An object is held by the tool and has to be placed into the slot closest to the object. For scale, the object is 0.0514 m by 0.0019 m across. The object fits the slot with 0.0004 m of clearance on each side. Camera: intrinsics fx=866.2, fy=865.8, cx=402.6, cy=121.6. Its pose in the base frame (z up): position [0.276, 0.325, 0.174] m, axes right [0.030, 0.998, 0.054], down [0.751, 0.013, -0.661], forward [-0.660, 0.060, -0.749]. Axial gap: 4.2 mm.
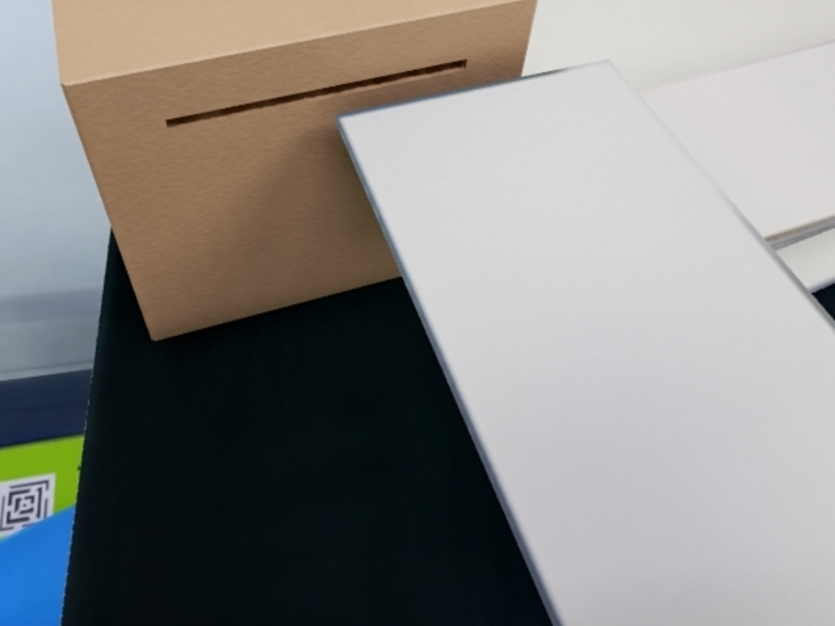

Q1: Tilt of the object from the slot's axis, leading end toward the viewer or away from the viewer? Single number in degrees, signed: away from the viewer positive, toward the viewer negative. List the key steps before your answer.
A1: If it were straight, the object would be seen about 52° from end-on
It's seen about 45° from end-on
Its back end leans 52 - 45 = 7° toward the viewer, so its leading end points away from the viewer
Answer: 7
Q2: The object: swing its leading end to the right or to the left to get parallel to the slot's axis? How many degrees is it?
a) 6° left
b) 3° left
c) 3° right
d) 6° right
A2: c
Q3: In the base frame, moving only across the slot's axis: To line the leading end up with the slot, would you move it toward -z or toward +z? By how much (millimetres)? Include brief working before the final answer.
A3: Move to the right ≈ -24.5 mm, along [-0.27, 0.90, 0.33]
Move away from the viewer ≈ -10.7 mm, along [-0.09, 0.32, -0.94]
z: -24.5 × 0.33 + -10.7 × -0.94 = 2.0 mm
Answer: +z, 2.0 mm
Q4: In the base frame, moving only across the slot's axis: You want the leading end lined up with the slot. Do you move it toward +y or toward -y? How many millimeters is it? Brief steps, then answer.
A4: Move to the right ≈ -24.5 mm, along [-0.27, 0.90, 0.33]
Move away from the viewer ≈ -10.7 mm, along [-0.09, 0.32, -0.94]
y: -24.5 × 0.9 + -10.7 × 0.32 = -25.5 mm
Answer: -y, 25.5 mm
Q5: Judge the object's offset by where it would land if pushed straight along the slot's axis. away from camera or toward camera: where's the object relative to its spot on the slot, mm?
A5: away from camera, 10.7 mm
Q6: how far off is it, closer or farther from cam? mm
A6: farther, 10.7 mm
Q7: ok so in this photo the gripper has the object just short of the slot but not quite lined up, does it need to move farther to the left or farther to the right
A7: farther to the left
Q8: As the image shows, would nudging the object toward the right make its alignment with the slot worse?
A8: Yes
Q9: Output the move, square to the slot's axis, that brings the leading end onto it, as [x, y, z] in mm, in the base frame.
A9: [7.7, -25.6, 2.0]
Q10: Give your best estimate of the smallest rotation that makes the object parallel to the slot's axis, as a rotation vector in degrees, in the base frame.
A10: [-2, 7, 0]
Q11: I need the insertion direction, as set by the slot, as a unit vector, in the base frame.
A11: [-0.96, -0.29, 0.00]
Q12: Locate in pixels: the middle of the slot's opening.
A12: x=323, y=93
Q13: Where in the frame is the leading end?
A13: x=476, y=88
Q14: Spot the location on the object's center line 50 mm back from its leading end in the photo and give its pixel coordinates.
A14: x=619, y=310
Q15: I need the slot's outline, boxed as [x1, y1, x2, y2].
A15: [165, 58, 467, 131]
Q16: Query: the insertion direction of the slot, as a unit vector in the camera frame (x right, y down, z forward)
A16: [-0.32, -0.72, 0.61]
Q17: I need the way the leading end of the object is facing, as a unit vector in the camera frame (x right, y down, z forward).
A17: [-0.33, -0.63, 0.71]
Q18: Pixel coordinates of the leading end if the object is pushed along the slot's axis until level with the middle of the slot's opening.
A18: x=468, y=72
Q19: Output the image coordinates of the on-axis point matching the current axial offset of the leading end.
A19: x=329, y=111
